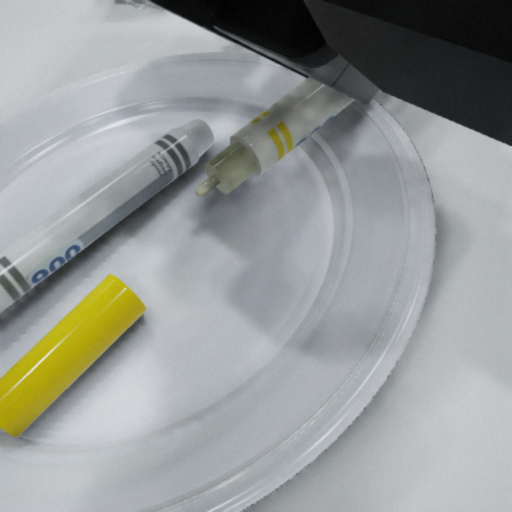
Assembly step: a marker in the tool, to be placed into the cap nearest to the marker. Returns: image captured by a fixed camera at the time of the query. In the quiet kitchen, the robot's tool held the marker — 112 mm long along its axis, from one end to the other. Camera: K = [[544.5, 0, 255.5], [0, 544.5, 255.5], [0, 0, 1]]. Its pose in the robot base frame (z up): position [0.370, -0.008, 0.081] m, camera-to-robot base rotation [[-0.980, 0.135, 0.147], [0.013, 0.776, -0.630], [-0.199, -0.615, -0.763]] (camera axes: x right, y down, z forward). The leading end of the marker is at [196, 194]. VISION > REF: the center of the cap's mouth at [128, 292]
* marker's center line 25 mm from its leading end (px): [259, 145]
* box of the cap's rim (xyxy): [110, 274, 146, 309]
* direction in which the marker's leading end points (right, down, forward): [-0.73, 0.62, -0.29]
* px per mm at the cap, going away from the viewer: 0.5
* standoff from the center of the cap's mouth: 32 mm
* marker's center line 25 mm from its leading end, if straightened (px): [253, 140]
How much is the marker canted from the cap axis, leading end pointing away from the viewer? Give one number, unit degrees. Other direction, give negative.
3
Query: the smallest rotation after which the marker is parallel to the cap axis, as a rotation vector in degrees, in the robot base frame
[-1, 1, 6]
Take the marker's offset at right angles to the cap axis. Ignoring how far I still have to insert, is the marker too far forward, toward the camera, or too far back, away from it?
It's too far forward.
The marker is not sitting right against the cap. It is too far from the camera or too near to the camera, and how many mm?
Too near to the camera, by 7 mm.
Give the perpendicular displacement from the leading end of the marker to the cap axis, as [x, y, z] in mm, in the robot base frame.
[-0.3, -0.2, -9.5]
